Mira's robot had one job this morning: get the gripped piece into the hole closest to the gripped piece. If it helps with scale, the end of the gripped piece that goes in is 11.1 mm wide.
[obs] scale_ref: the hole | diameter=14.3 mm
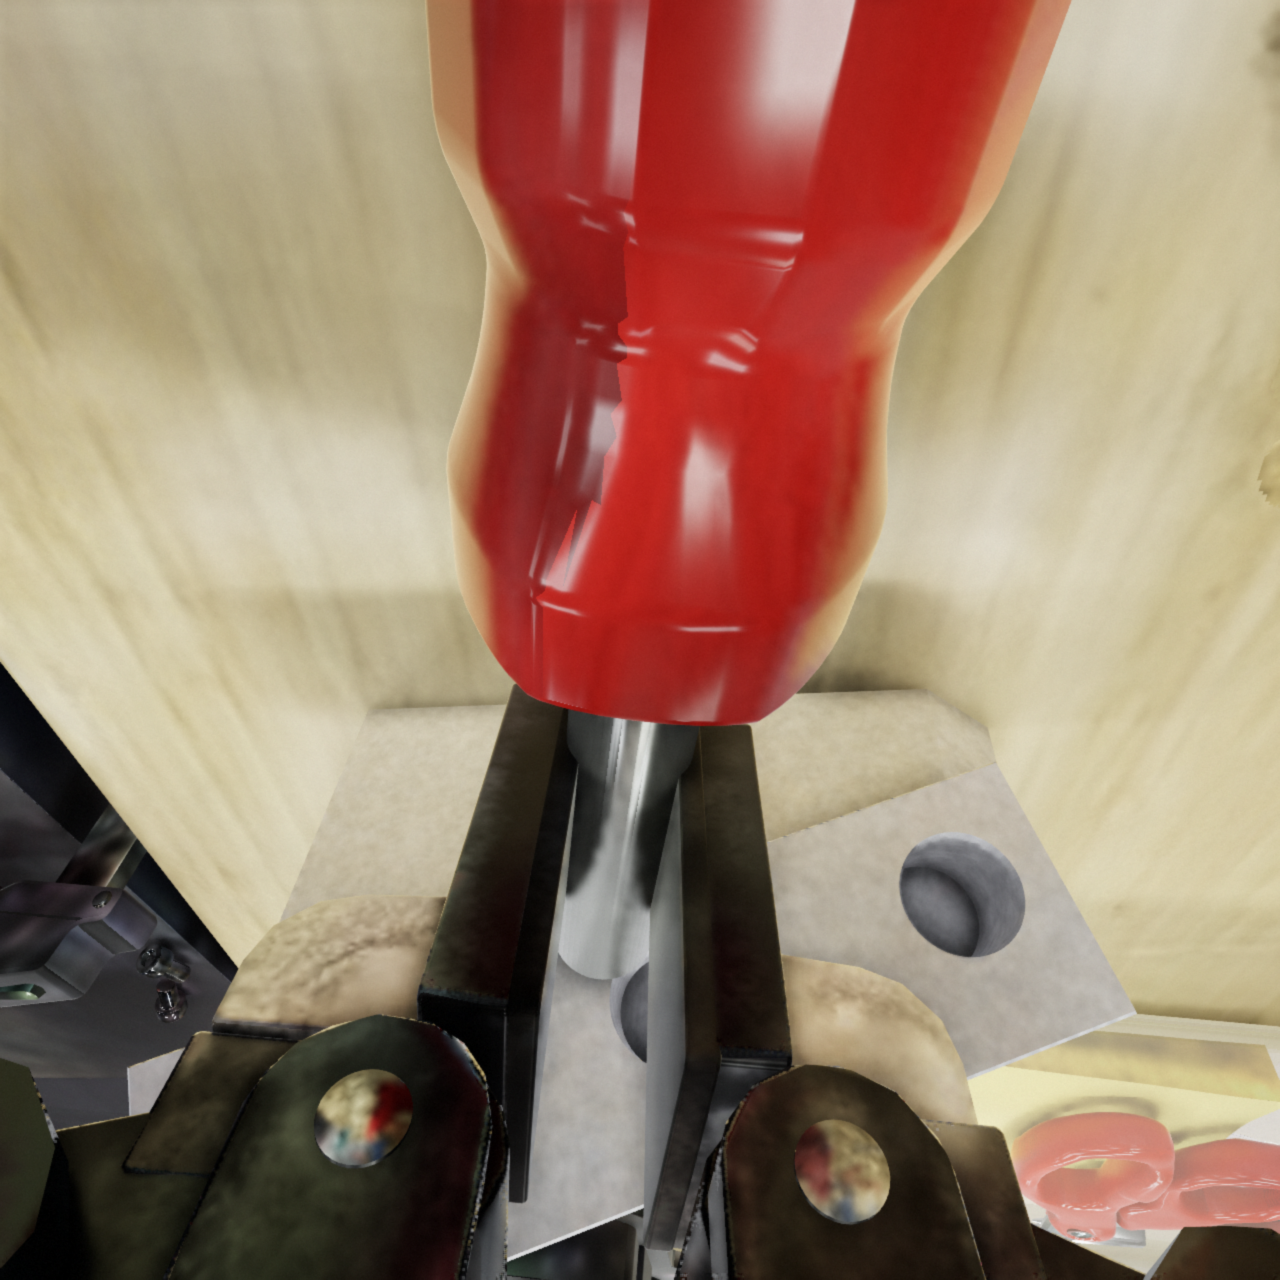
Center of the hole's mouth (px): (672, 999)
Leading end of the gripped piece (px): (602, 934)
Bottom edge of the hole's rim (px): (674, 1070)
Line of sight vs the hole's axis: 5°
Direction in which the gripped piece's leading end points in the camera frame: [-0.10, 0.72, 0.68]
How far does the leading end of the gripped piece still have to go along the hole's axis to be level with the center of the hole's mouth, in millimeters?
Unclear when looking along the axis: about 0 to 5 mm. A look from the side would settle it.
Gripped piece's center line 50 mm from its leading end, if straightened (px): (531, 803)
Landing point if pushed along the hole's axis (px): (604, 938)
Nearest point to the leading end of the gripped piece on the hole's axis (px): (672, 996)
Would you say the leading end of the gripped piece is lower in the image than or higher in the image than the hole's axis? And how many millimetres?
Higher, 6.6 mm
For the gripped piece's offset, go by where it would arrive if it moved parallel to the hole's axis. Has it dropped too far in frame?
No
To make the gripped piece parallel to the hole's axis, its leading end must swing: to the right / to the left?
Right
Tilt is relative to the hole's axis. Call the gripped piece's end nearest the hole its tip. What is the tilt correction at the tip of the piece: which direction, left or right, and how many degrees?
Right, 8°
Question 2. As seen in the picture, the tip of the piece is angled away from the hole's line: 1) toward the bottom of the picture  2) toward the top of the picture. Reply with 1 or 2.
1
